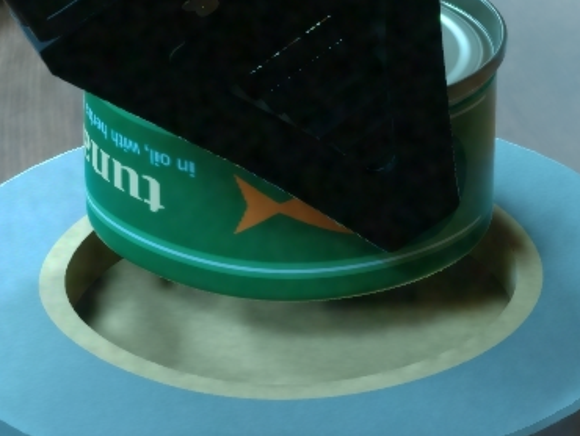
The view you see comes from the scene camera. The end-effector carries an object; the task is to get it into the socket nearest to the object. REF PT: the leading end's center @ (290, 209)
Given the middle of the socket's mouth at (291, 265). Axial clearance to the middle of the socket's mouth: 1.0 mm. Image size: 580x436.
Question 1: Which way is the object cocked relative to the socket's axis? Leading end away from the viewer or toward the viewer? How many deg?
Toward, 1°
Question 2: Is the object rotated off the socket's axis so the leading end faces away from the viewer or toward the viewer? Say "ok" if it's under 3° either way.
ok
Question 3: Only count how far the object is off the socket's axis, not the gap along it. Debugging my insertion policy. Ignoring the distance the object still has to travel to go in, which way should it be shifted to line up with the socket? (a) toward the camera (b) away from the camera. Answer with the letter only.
a
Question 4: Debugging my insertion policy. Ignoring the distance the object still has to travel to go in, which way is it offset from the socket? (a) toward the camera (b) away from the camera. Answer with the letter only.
b
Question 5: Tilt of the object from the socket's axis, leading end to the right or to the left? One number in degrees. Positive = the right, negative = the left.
-1
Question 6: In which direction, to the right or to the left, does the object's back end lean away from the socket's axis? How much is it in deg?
Right, 1°
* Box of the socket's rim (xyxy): [65, 164, 515, 384]
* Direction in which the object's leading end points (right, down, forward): [-0.02, 0.92, 0.39]
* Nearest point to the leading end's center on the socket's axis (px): (291, 260)
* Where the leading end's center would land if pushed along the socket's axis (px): (290, 214)
